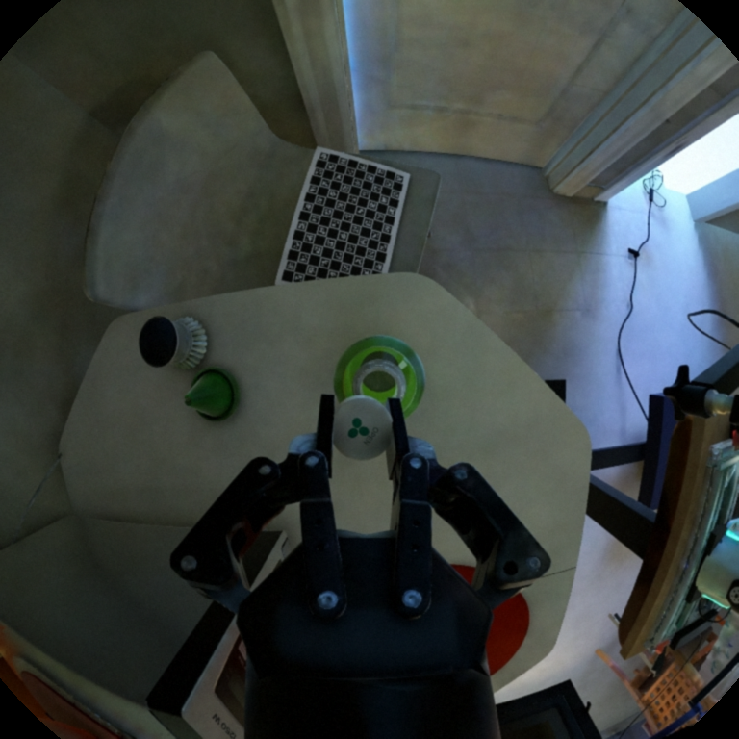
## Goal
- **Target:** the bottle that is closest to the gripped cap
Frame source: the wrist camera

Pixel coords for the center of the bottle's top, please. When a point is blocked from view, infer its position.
(378, 389)
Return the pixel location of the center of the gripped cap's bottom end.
(360, 424)
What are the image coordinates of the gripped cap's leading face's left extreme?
(330, 424)
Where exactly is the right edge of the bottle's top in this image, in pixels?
(402, 389)
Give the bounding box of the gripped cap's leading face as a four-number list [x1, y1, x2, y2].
[330, 395, 389, 452]
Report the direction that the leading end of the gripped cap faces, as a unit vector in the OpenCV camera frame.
[-0.09, 0.00, 1.00]
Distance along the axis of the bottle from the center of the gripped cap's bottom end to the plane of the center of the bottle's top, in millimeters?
Unclear when looking along the axis: about 4 to 23 mm. A look from the side would settle it.
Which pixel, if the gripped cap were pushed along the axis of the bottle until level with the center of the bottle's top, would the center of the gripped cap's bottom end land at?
(361, 419)
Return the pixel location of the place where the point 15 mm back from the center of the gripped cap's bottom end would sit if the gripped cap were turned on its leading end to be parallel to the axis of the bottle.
(358, 430)
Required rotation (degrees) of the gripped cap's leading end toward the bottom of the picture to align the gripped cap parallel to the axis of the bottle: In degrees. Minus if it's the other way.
-2
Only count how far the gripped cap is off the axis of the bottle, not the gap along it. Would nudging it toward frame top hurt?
No
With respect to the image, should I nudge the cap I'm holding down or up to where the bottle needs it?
up
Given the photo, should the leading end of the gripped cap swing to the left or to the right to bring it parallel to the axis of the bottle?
right
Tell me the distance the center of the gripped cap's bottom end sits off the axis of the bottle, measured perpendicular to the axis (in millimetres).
19.0 mm
